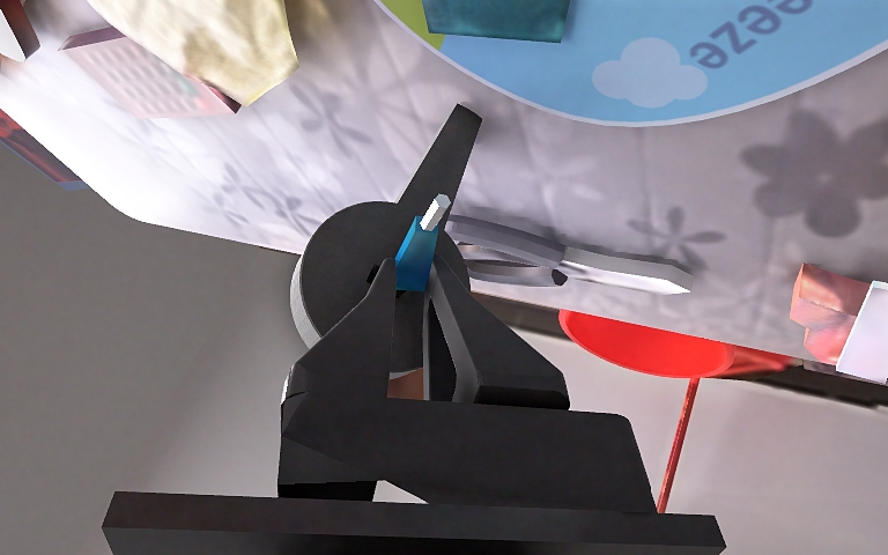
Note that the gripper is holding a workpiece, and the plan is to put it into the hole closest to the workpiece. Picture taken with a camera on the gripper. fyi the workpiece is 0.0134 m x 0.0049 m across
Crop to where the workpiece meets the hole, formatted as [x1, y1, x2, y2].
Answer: [340, 160, 520, 340]
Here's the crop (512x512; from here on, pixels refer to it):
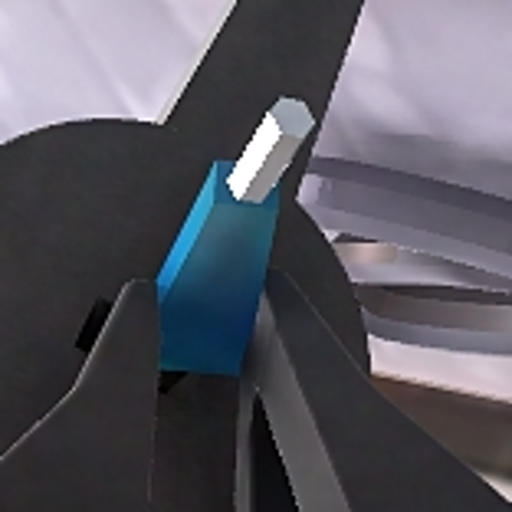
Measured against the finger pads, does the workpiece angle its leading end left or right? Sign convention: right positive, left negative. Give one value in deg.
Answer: -2
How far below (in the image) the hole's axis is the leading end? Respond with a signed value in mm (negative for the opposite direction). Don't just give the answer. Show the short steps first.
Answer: Leading end at (187, 355), hole at (143, 350)
Gap along the axis ≈ 9.9 mm
Pushed straight in, it lands at (162, 377)
Its miss has a component of 23.8 px down in the image
Scale that way ≈ 7.81 px/mm
Offset = 23.8 / 7.81 = 3.0 mm
Answer: 3.0
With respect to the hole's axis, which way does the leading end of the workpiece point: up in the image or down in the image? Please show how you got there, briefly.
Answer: Leading end at (187, 355)
50 mm back along its center line: (273, 129)
If it were straight, that would be at (360, 206)
The difference has a component of 68.2 px up in the image
At about 10.02 px/mm, that's 68.2 / 10.02 = 6.8 mm
Its tail end leans asin(6.8 / 50) = 8° that way, so its leading end points down in the image
Answer: Down
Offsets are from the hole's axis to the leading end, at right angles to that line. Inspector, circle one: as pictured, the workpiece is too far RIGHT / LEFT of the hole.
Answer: Right
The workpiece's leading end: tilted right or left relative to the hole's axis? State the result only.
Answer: Right
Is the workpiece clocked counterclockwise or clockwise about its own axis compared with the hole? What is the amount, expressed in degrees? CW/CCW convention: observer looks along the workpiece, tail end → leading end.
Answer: Counterclockwise, 17 degrees
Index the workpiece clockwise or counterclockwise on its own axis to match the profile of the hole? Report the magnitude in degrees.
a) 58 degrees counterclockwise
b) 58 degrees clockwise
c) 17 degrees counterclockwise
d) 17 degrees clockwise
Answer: d
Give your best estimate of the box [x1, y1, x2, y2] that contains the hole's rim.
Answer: [73, 295, 210, 406]
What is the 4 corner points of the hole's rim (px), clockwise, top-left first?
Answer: (97, 295), (210, 356), (188, 406), (73, 345)
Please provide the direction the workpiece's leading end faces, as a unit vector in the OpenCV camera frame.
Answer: [-0.21, 0.43, 0.88]
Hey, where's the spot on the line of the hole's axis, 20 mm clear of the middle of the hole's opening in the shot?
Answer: (195, 301)
